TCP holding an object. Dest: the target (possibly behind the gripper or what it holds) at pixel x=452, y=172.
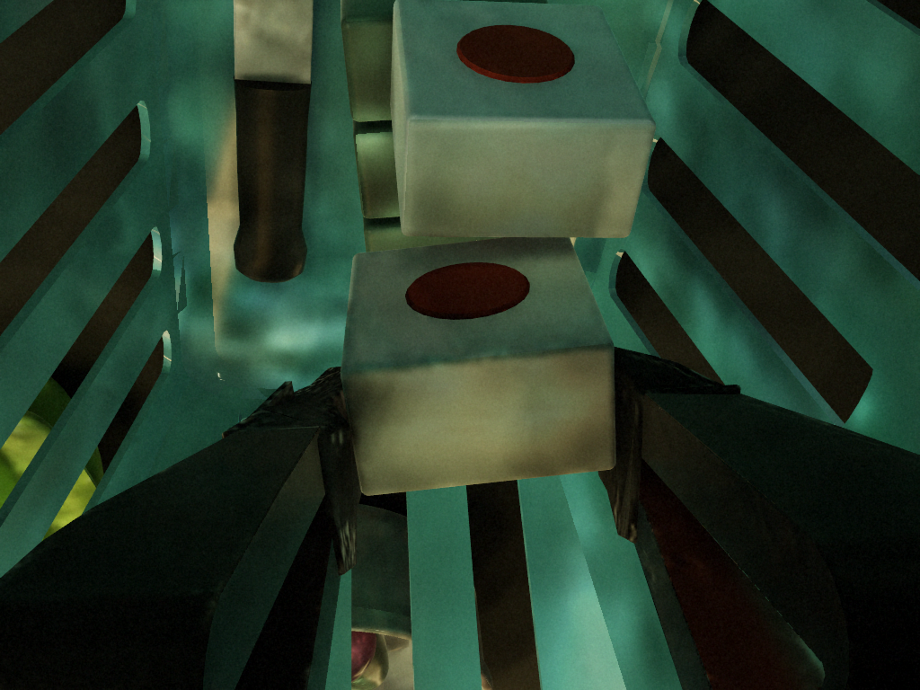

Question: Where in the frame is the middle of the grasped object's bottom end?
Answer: [465, 296]
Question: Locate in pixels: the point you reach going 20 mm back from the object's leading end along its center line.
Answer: [473, 353]
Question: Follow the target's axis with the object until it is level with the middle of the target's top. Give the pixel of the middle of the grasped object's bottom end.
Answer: [448, 187]
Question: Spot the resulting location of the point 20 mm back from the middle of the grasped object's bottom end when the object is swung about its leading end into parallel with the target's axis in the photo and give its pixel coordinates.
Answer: [478, 381]
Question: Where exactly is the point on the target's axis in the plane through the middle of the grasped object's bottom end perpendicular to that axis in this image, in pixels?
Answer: [469, 281]
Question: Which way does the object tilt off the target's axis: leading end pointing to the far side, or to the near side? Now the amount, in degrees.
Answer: far side, 15.0°
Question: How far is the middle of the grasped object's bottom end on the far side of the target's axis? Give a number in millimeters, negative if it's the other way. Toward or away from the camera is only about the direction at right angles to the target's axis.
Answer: 3.1
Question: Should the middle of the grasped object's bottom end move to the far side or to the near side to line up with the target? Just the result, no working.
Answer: near side
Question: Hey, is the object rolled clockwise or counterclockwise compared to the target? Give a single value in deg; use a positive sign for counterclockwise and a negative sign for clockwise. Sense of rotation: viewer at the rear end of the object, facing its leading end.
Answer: 2.9
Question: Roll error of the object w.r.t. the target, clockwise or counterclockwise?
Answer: counterclockwise
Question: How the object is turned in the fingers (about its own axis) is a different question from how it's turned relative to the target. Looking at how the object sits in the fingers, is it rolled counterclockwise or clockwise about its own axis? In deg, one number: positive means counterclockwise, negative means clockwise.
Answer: 2.4
